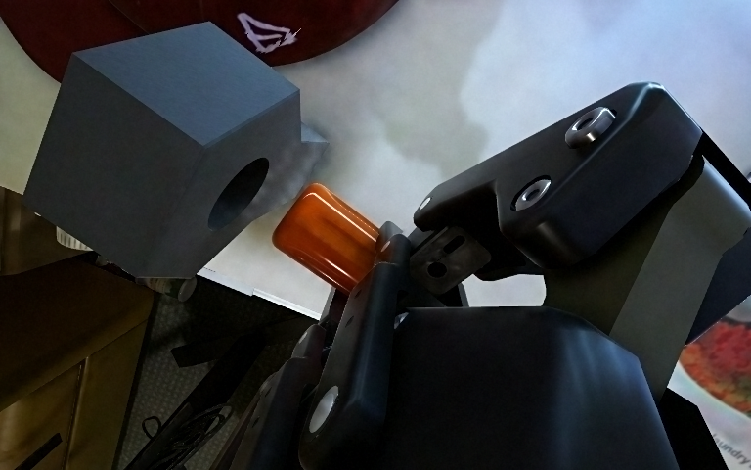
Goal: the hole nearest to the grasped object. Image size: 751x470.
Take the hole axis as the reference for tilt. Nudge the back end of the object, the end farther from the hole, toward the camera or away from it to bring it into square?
Toward the camera
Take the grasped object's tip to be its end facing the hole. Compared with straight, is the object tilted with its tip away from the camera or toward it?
It's tilted with its tip toward the camera.
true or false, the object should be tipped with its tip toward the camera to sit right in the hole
false
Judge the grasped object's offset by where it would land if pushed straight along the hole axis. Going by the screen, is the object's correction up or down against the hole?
The correction is down on the screen.
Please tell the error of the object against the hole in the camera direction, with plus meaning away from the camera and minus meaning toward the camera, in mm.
+9.1 mm
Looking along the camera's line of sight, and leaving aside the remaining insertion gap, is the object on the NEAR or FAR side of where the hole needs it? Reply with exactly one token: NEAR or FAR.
FAR
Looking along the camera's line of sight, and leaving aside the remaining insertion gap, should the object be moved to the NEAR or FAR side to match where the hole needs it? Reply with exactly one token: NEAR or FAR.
NEAR
